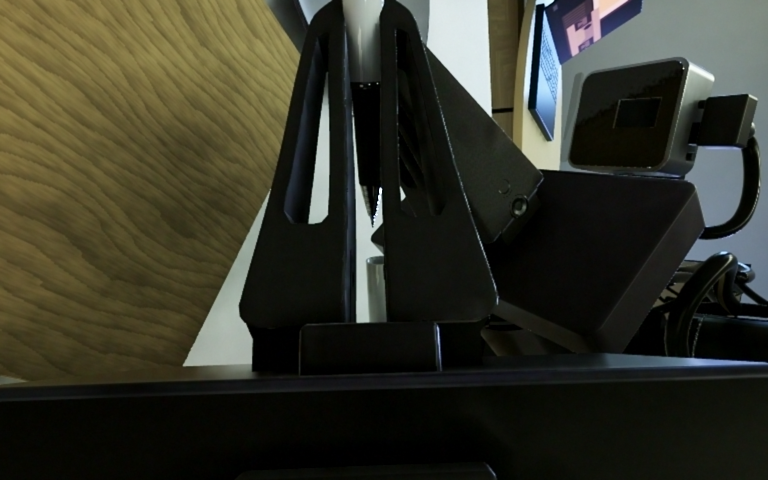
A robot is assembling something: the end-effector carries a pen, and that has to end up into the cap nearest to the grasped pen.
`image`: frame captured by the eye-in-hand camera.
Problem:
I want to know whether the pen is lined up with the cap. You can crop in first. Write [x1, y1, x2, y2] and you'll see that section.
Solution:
[260, 120, 470, 330]
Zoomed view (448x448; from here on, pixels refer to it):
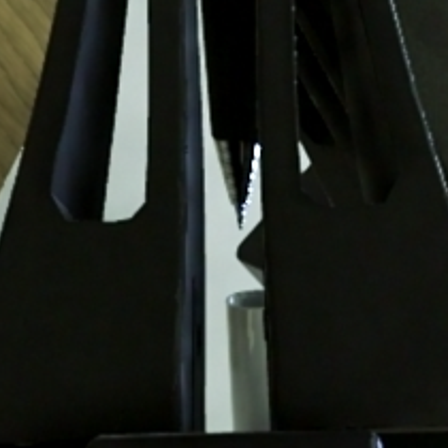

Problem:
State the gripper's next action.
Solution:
Swing the pen's rear end 9.0° further from the camera, pivoting on its leading end. Shift the pen 1.8 mm to the right and 8.5 mm further from the camera. Then slide it straight in.

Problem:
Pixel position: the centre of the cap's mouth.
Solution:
(257, 299)

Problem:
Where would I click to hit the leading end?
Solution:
(240, 230)

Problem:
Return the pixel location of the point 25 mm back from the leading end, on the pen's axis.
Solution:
(232, 31)

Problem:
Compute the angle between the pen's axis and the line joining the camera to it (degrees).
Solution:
67.2°

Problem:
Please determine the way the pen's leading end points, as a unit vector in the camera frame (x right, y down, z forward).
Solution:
[0.03, 0.91, 0.42]

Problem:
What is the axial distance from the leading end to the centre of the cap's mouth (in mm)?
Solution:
12.2 mm

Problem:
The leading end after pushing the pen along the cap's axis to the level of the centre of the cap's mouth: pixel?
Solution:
(244, 319)
